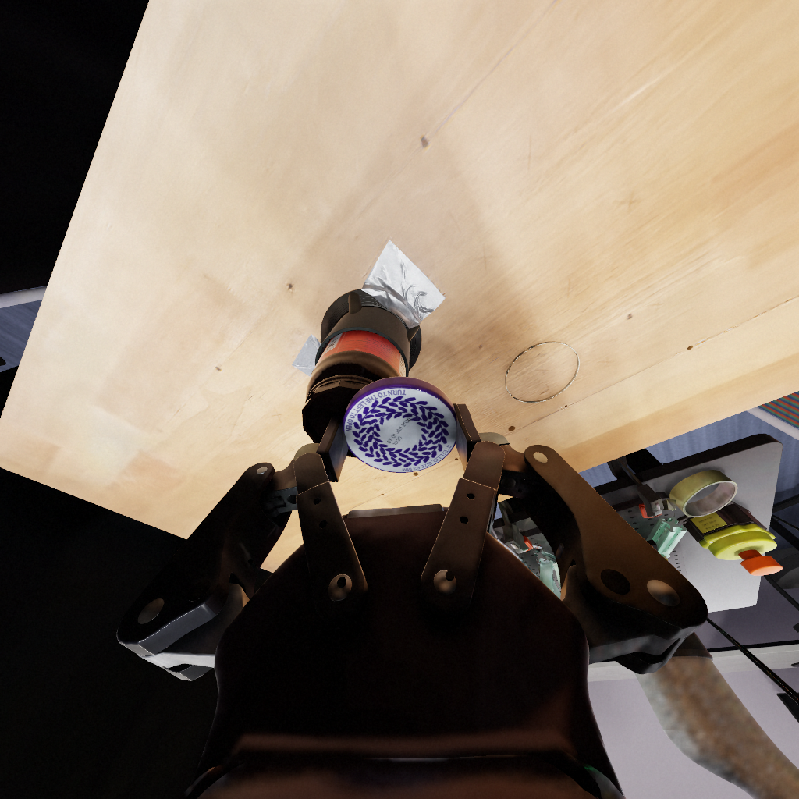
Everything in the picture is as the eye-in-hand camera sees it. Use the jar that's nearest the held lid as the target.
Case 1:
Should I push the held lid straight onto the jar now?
No. Shift the held lid 31 mm left and 12 mm farther from the camera. Then slide it straight on.
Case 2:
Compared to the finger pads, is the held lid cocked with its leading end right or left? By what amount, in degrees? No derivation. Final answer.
Right, 1°
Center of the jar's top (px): (349, 426)
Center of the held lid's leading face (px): (400, 424)
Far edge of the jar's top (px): (347, 457)
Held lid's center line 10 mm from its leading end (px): (400, 435)
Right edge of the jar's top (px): (395, 432)
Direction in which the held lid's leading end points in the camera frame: [0.01, -0.57, 0.82]
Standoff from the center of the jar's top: 5 mm
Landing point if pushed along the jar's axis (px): (400, 418)
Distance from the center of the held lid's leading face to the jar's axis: 33 mm
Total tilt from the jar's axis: 1°
